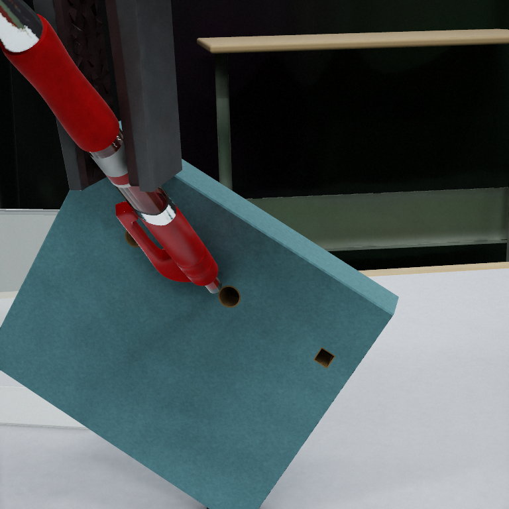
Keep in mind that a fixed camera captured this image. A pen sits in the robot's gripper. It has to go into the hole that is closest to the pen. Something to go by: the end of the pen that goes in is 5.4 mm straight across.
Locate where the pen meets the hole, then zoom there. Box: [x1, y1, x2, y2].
[150, 230, 280, 360]
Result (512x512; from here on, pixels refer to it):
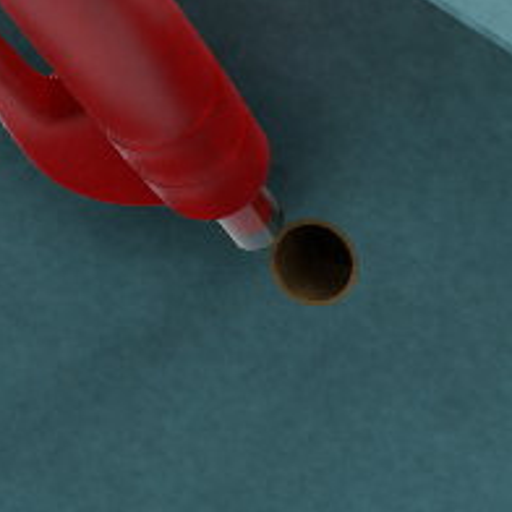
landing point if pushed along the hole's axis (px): (264, 222)
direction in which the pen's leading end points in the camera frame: [0.26, 0.43, 0.86]
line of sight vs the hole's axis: 23.8°
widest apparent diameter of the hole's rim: 81 px
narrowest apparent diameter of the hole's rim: 73 px

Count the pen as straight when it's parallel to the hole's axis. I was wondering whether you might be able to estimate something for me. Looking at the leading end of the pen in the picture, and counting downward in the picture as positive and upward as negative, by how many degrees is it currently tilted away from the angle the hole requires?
+40.6°

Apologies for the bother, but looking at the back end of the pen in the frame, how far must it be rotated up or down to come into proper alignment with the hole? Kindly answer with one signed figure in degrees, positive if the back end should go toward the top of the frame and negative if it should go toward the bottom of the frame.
-40.6°

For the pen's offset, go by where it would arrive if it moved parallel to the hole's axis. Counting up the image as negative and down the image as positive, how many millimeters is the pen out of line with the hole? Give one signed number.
-3.3 mm
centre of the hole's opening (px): (313, 262)

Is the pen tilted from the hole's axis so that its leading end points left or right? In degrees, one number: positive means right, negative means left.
5.1

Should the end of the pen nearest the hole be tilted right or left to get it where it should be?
left
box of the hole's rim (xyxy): [274, 224, 352, 300]
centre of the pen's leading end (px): (260, 228)
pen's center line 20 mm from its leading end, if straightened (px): (191, 301)
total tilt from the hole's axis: 41.1°
